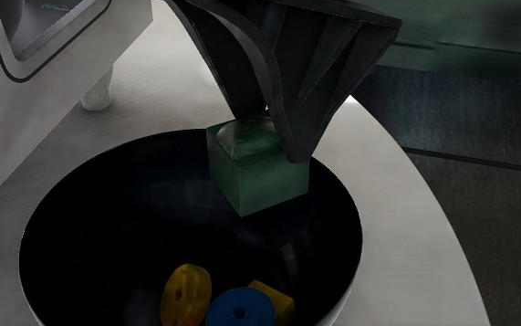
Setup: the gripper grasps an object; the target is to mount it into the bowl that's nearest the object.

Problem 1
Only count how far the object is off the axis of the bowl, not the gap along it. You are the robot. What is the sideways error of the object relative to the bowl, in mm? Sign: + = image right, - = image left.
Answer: +32 mm
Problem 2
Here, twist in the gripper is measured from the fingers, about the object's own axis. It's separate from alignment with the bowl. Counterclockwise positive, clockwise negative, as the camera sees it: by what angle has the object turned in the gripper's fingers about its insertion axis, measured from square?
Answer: -10°
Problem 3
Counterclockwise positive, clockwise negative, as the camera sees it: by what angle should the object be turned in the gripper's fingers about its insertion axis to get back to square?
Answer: 10°
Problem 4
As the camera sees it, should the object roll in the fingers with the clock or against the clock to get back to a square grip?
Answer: against the clock
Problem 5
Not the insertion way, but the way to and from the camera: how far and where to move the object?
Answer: 4 mm closer to the camera
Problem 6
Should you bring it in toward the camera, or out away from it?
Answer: In toward the camera
